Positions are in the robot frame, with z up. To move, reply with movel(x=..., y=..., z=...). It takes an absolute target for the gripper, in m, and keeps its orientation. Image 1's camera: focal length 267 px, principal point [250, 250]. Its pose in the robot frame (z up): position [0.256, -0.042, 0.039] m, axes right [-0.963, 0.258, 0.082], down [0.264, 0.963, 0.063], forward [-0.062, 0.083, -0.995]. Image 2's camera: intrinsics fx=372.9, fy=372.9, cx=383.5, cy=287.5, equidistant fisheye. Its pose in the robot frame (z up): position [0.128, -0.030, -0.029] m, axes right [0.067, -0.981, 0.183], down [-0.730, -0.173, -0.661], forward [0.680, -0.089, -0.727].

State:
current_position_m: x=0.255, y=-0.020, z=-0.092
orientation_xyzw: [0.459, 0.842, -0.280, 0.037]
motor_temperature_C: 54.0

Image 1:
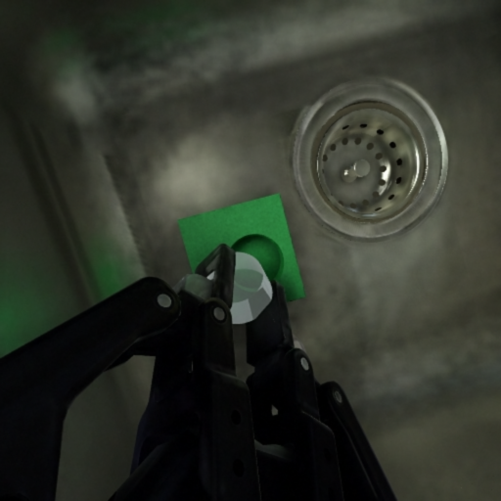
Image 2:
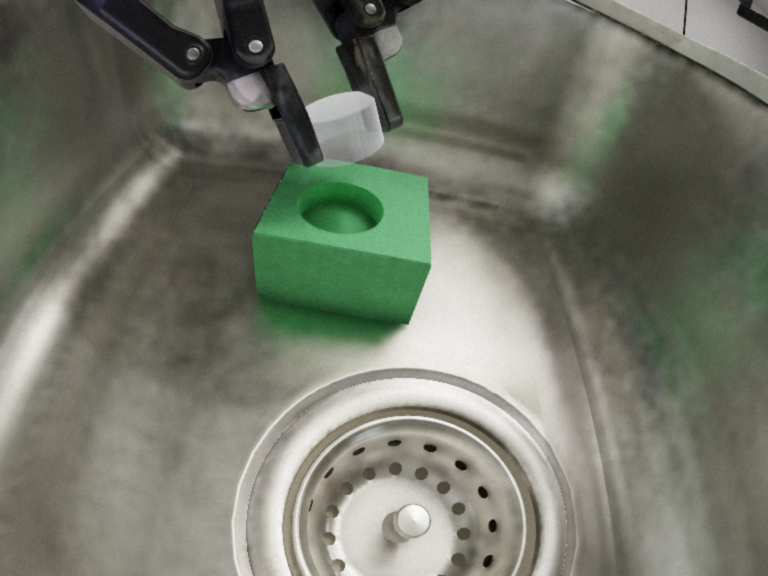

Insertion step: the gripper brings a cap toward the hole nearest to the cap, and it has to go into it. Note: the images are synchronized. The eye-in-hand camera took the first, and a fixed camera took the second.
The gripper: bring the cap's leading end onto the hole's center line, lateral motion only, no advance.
movel(x=0.242, y=-0.022, z=-0.092)
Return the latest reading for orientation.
[0.459, 0.842, -0.280, 0.037]
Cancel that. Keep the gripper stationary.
movel(x=0.255, y=-0.020, z=-0.092)
